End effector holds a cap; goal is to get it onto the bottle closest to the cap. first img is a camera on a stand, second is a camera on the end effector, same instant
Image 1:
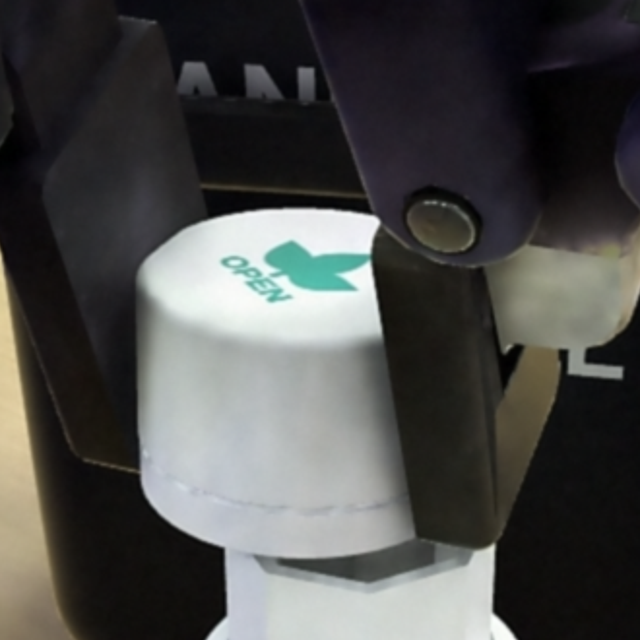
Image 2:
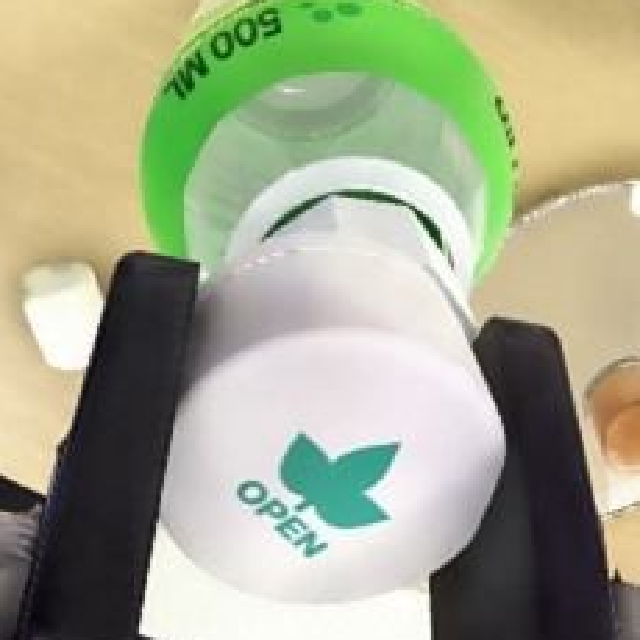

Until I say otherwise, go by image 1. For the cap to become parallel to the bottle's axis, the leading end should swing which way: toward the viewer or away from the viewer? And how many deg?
3° away
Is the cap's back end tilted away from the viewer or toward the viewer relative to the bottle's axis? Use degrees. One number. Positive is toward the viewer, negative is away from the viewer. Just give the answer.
-3
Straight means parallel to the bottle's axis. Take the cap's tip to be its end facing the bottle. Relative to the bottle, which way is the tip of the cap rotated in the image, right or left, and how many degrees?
Left, 2 degrees
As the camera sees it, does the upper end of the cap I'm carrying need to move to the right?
No
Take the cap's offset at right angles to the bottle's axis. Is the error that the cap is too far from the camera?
Yes
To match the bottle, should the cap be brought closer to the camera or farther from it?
Closer
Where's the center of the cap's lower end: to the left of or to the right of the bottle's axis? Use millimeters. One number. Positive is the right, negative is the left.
-5.2
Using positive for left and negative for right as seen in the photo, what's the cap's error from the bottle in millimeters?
+5.2 mm
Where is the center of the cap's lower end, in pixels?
(304, 474)
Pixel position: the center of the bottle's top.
(361, 511)
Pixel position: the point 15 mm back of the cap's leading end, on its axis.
(307, 325)
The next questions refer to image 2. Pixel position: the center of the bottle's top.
(365, 356)
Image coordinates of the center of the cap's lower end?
(315, 364)
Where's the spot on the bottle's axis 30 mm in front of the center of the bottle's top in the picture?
(402, 557)
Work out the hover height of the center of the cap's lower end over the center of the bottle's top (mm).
2.9
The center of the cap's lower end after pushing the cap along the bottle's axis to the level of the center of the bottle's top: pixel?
(314, 350)
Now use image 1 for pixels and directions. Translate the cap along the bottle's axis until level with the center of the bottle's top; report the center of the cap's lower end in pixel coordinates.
(305, 500)
